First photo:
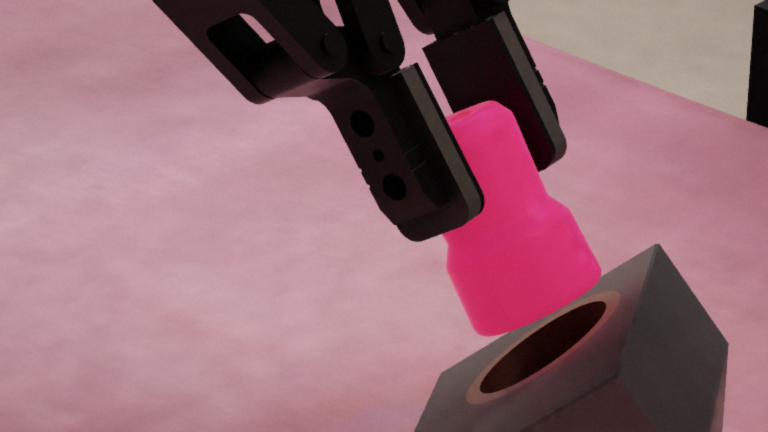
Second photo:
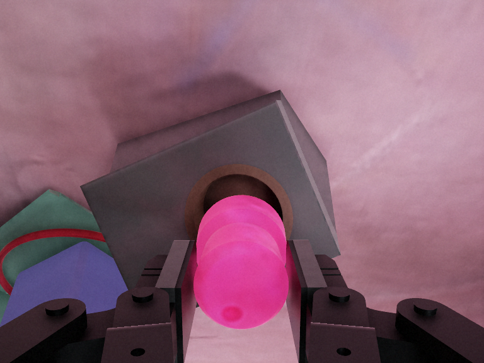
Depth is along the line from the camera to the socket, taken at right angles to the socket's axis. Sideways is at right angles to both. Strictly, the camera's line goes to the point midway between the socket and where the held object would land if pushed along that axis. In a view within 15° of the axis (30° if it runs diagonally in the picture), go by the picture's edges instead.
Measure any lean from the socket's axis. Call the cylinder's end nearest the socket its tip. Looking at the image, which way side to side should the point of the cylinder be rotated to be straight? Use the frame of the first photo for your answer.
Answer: Right

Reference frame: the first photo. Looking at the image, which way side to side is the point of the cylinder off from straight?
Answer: Left

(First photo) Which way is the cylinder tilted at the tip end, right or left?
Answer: Left

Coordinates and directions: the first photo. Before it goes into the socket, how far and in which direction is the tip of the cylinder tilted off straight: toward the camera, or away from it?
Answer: 2.7° toward the camera

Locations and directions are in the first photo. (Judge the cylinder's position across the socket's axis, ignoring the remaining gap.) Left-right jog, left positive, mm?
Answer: 5.1 mm

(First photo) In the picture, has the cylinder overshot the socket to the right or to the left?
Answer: It has overshot to the right.

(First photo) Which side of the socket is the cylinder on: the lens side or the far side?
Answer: the lens side
